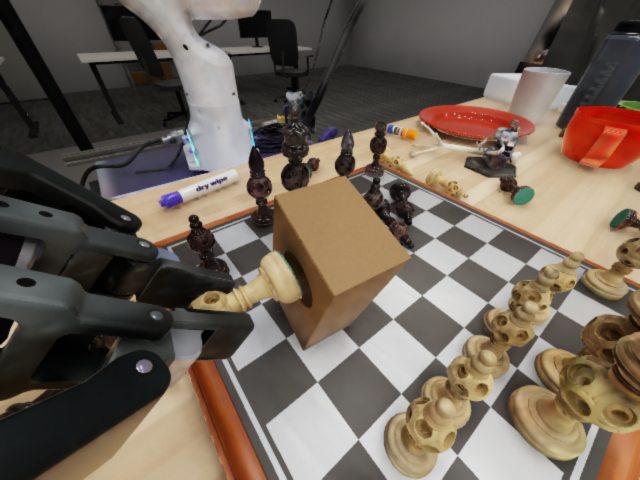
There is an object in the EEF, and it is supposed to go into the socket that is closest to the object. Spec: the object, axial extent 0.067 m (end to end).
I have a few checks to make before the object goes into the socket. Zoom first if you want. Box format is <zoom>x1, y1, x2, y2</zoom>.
<zoom>210, 200, 350, 340</zoom>
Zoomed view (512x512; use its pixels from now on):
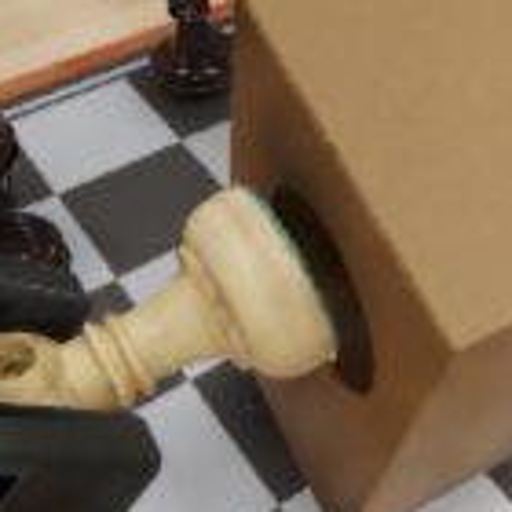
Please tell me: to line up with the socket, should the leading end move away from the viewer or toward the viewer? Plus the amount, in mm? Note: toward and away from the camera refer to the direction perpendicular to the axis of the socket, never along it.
Away, 2 mm
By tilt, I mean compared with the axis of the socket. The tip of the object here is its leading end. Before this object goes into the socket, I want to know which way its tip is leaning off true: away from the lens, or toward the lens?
Toward the lens
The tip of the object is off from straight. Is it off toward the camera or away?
toward
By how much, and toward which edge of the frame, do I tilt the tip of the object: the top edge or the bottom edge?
7° toward the bottom edge
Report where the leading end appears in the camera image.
x=289, y=268
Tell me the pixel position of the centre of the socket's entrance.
x=320, y=290
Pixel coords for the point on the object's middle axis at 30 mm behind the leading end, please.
x=95, y=378
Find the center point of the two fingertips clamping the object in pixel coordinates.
x=78, y=415
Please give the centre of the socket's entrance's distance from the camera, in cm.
14.1 cm
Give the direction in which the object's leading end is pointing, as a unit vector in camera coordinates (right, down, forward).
[0.83, -0.45, 0.34]
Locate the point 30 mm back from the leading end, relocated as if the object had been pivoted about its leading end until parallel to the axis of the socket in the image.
x=84, y=354
